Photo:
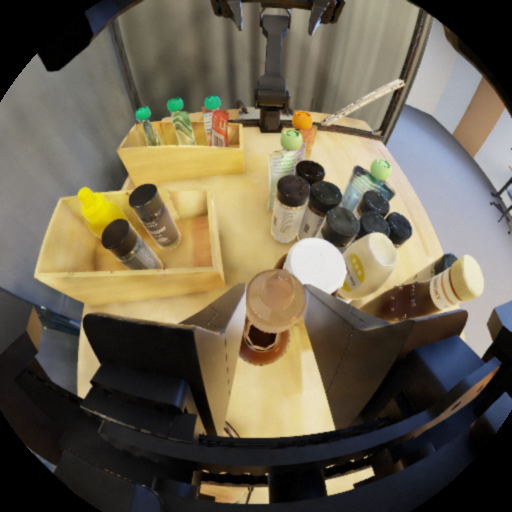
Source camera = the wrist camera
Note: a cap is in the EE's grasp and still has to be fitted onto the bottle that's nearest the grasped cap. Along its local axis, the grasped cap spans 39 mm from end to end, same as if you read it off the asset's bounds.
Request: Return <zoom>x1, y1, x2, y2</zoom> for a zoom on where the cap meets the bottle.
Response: <zoom>220, 260, 340, 380</zoom>
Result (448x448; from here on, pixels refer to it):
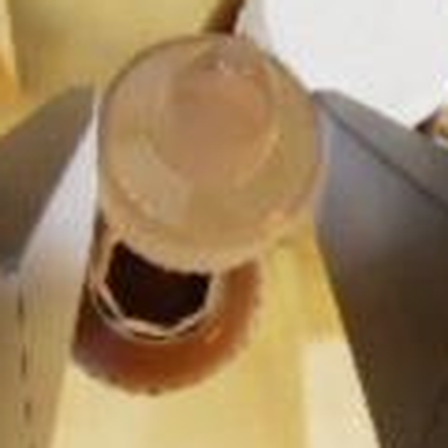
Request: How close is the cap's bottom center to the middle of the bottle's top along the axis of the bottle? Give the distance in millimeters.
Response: Unclear from nearly end-on: probably 23 to 38 mm. A look from the side would help.
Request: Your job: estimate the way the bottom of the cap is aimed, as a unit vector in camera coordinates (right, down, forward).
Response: [-0.03, 0.53, 0.85]
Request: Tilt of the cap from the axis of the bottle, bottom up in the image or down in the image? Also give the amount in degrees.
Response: 5° down
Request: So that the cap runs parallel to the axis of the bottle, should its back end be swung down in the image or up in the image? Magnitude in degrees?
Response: 5° down
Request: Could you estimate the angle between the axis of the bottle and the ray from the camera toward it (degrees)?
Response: 6
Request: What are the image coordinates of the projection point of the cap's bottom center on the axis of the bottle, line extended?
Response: (172, 248)
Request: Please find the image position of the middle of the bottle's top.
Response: (162, 269)
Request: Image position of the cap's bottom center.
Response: (197, 172)
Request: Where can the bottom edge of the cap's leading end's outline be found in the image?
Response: (201, 275)
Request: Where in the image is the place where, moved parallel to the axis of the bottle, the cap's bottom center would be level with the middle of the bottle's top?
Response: (182, 209)
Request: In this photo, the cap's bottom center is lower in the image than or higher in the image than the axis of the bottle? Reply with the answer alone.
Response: Higher
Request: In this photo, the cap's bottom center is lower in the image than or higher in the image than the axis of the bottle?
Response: Higher
